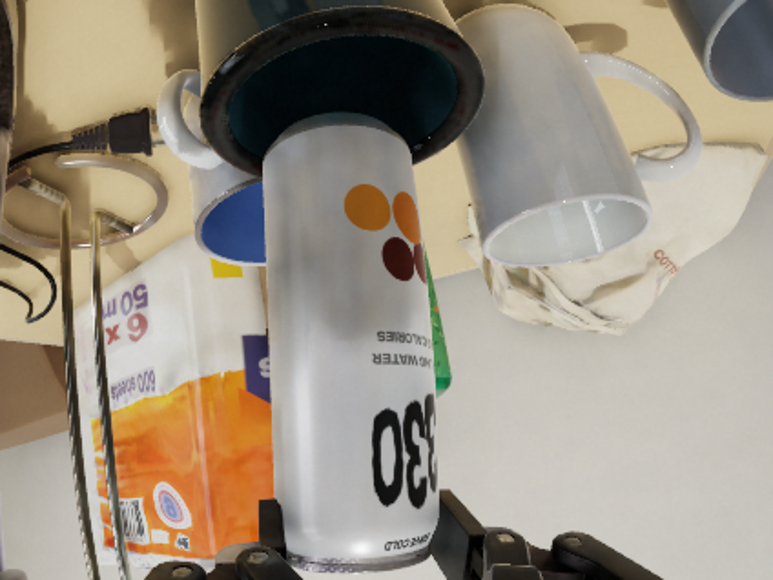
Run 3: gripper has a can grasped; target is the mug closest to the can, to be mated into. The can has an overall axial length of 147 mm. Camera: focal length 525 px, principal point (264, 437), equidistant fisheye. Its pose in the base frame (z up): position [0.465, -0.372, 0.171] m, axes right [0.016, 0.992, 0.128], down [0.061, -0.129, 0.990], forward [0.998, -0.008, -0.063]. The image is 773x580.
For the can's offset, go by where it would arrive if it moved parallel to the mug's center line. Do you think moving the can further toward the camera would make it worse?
No
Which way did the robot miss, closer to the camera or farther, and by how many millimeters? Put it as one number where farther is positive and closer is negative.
+10.2 mm
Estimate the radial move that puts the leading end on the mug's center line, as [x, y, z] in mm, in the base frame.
[-11.4, 3.7, 0.0]
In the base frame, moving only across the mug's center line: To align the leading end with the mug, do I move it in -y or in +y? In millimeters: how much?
+y, 3.7 mm
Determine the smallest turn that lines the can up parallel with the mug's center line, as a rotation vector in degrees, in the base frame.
[-5, -2, 0]
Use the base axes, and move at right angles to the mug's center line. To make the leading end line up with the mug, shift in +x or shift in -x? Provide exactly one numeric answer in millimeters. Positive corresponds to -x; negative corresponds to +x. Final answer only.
11.4
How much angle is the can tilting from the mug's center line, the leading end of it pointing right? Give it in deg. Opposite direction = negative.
5
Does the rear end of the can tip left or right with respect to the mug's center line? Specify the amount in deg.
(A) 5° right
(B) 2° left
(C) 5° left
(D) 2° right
C
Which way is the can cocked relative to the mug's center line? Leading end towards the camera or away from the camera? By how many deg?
Towards, 1°
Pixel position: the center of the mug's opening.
(345, 115)
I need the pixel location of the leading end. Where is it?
(335, 146)
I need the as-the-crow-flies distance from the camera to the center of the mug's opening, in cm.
20.0 cm
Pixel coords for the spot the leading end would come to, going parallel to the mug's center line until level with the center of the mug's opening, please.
(332, 134)
